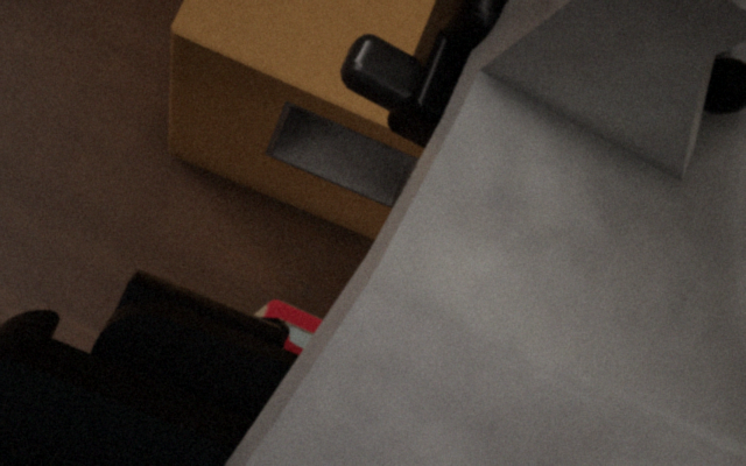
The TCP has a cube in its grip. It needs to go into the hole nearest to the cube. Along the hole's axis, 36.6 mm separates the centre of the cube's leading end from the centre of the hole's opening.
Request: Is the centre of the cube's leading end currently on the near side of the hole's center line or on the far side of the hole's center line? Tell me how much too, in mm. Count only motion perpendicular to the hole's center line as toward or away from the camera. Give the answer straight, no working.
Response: 19.0 mm to the far side
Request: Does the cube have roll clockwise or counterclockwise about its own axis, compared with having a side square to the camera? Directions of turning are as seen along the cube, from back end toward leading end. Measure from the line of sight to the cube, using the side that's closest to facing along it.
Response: Clockwise
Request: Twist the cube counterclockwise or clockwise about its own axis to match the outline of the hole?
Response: Counterclockwise
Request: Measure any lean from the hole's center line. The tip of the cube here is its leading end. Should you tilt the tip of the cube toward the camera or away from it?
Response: toward
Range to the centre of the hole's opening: 17.7 cm
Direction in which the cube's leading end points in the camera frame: [0.31, -0.86, 0.42]
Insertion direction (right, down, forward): [0.33, -0.90, 0.29]
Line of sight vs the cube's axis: 74 deg
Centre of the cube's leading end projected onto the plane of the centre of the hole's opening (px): [363, 197]
